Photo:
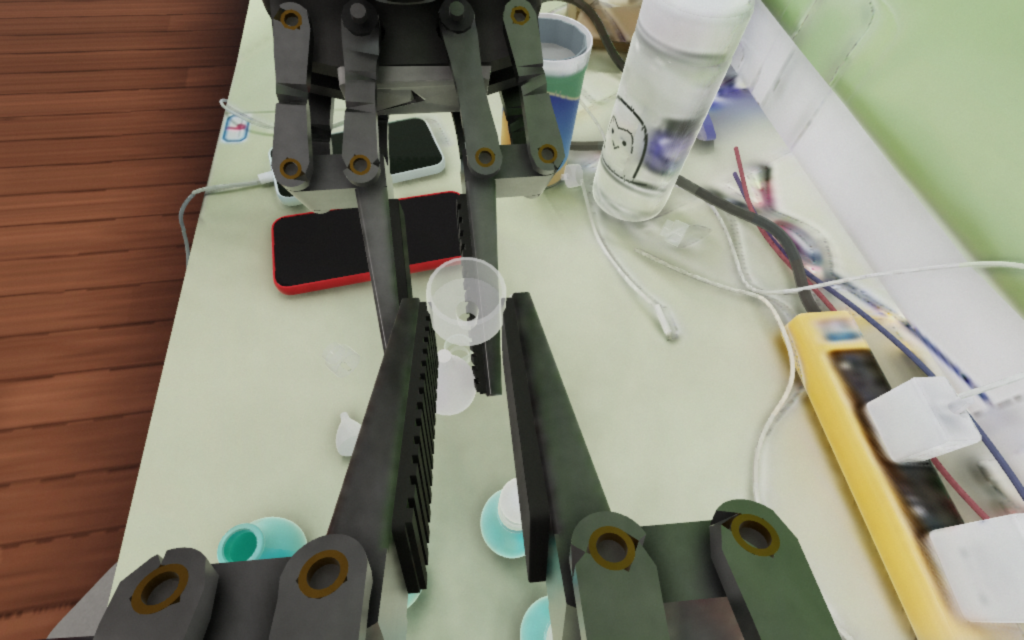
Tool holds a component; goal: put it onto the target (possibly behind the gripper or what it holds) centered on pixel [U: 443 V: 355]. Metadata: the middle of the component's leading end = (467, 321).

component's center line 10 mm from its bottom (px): (466, 303)
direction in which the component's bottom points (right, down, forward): [-0.07, 0.45, 0.89]
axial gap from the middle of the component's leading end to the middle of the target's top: 20.9 mm
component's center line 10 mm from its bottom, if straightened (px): (466, 300)
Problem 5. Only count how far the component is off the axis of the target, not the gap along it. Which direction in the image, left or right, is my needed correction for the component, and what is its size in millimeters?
Left, 7.5 mm
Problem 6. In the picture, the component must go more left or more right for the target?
More left
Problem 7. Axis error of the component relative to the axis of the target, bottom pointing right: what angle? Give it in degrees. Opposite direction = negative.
0
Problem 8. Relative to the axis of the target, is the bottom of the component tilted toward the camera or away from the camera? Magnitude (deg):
5° away
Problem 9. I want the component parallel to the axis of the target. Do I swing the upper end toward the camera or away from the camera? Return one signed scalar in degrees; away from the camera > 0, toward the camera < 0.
5
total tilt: 5°
